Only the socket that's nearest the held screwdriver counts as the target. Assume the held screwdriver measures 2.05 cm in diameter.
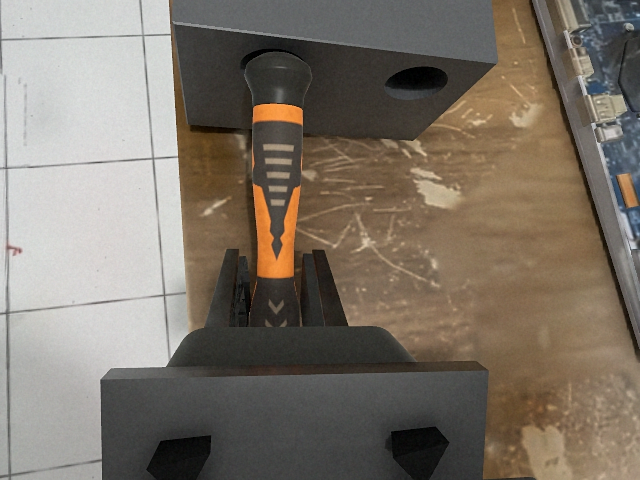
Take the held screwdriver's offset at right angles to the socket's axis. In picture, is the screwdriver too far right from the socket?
Yes

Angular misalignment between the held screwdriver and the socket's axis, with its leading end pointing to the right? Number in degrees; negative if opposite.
1.5

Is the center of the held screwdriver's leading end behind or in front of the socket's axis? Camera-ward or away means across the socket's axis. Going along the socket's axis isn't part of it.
In front

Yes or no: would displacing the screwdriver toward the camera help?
No

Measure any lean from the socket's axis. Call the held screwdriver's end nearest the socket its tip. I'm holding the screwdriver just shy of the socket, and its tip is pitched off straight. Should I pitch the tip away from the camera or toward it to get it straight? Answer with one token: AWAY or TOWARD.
AWAY

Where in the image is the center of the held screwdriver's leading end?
(278, 54)

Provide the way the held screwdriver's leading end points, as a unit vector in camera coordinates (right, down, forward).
[0.02, -1.00, -0.07]

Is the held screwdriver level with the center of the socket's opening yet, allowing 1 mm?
Yes

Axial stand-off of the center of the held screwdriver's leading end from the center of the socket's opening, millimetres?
0.8 mm

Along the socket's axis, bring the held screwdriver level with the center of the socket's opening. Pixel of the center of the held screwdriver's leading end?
(278, 52)

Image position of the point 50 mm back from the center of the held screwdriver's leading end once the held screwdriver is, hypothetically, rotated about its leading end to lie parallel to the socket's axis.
(280, 215)
